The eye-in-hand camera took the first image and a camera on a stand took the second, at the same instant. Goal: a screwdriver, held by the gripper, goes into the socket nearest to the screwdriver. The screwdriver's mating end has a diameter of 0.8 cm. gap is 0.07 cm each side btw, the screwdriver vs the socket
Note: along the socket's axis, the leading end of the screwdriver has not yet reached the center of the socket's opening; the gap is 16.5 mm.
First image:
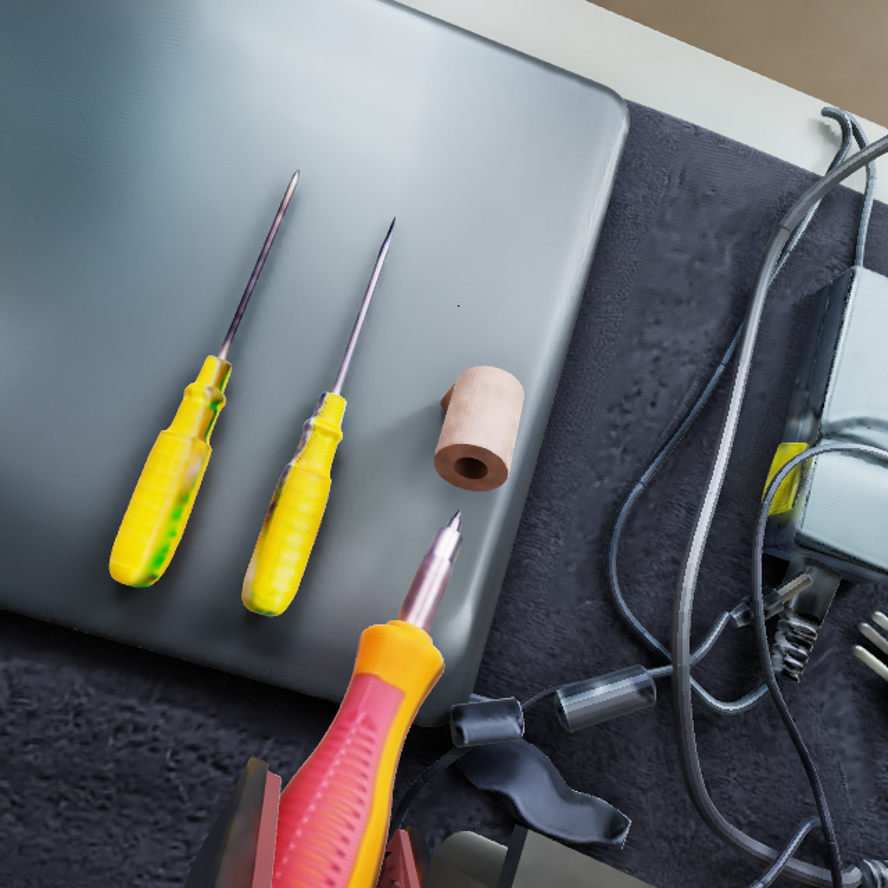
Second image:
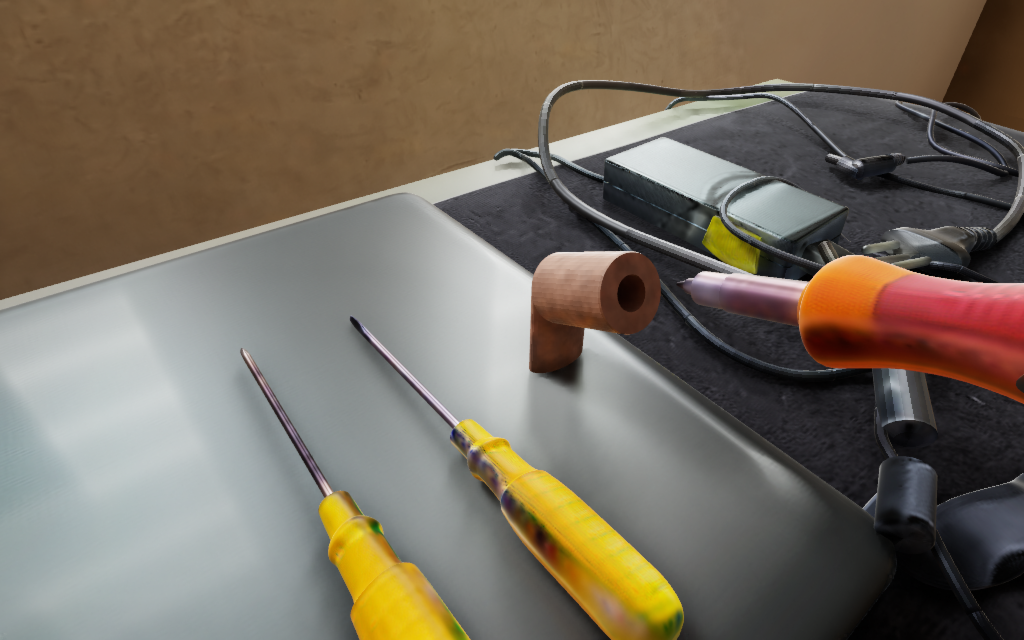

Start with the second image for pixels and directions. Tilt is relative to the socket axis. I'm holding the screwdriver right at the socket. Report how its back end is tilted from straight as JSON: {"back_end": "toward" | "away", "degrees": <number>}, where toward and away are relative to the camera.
{"back_end": "toward", "degrees": 6}

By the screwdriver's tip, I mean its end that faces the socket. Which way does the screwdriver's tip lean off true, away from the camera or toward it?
Away

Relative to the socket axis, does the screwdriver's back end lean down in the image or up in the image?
Down

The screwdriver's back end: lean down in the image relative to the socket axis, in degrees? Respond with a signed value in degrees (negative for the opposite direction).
5

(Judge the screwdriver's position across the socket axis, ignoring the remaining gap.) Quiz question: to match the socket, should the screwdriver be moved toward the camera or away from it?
Away from it
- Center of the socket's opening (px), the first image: (470,468)
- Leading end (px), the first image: (459,510)
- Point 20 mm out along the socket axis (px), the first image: (455,529)
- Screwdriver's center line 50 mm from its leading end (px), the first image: (383,697)
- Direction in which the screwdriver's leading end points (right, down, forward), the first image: [0.33, -0.72, 0.60]
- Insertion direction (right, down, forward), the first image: [0.21, -0.75, 0.62]
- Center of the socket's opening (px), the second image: (631,293)
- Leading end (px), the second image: (677,284)
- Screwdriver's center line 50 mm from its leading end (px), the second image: (912,322)
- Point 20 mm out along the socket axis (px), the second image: (695,298)
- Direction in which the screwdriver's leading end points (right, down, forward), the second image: [-0.43, -0.17, 0.88]
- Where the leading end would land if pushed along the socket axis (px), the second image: (626,281)
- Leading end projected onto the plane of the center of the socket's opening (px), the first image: (472,460)

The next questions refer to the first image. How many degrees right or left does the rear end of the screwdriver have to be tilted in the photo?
7° right.
